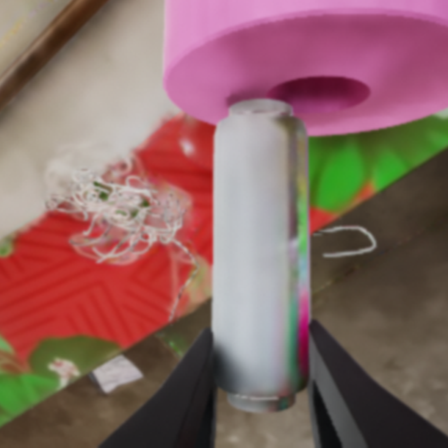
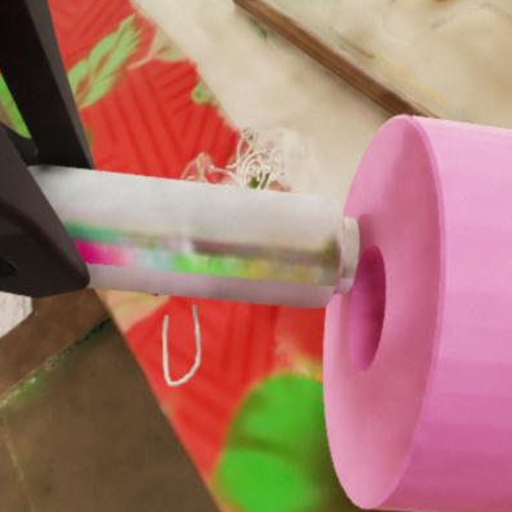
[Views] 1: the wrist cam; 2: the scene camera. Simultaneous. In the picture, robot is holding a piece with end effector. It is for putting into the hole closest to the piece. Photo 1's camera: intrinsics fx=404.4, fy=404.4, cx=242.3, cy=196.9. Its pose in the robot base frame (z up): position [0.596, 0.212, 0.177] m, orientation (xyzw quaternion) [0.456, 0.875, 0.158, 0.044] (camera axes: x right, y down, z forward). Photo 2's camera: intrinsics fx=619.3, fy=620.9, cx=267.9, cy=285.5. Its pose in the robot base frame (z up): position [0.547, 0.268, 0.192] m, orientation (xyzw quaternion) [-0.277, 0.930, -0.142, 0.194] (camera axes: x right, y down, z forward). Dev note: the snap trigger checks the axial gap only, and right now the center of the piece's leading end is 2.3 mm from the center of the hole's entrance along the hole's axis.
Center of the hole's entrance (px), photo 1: (316, 97)
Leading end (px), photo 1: (260, 109)
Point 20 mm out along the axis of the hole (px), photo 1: (317, 170)
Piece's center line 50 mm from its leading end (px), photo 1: (261, 293)
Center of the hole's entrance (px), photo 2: (365, 308)
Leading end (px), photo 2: (348, 256)
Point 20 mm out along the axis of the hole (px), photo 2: (273, 299)
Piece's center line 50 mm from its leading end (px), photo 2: (129, 233)
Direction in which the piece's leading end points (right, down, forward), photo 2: [0.99, 0.10, 0.11]
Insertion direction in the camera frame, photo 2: [0.99, 0.10, 0.12]
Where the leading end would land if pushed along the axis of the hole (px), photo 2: (358, 257)
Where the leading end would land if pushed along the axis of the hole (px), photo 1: (260, 102)

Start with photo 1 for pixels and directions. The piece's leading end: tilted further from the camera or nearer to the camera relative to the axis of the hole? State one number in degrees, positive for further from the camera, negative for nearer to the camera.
-0.5

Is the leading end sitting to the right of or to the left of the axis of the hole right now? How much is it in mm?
Left, 15 mm

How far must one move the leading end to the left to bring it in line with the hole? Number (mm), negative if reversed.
-15

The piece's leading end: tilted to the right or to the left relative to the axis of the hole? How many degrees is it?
Left, 0.3°

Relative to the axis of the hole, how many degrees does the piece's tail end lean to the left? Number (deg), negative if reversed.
-0.3

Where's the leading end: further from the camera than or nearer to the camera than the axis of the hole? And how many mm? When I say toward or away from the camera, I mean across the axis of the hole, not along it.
Further, 3 mm
